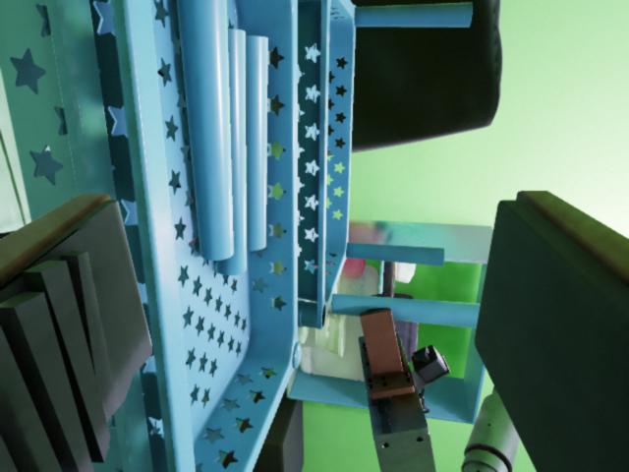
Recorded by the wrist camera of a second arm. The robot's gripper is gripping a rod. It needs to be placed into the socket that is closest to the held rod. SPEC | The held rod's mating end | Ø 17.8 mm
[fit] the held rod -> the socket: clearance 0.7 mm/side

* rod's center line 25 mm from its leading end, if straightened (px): [359, 306]
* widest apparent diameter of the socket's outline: 23 px
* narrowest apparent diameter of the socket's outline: 3 px
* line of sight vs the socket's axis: 82.0°
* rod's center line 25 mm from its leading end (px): [359, 305]
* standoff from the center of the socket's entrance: 5.3 mm
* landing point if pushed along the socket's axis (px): [325, 302]
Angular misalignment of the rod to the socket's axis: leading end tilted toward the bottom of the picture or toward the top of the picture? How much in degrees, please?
down, 0.9°
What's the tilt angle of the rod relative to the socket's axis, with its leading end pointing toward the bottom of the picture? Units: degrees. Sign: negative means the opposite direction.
0.9
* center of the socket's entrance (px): [323, 316]
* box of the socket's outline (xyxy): [322, 304, 325, 327]
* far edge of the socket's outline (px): [325, 316]
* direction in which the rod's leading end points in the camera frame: [-1.00, -0.09, -0.02]
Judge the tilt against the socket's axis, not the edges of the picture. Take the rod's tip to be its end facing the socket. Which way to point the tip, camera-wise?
Away from the camera.
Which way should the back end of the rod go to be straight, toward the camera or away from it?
Toward the camera, by 11.4°.
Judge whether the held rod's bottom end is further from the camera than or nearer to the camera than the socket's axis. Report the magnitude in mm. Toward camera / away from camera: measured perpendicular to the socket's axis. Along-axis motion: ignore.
Can't tell exactly from this view: probably between 11.0 mm nearer and 15.0 mm further. I'd look again from closer, or from another side.
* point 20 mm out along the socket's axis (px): [346, 318]
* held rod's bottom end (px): [331, 303]
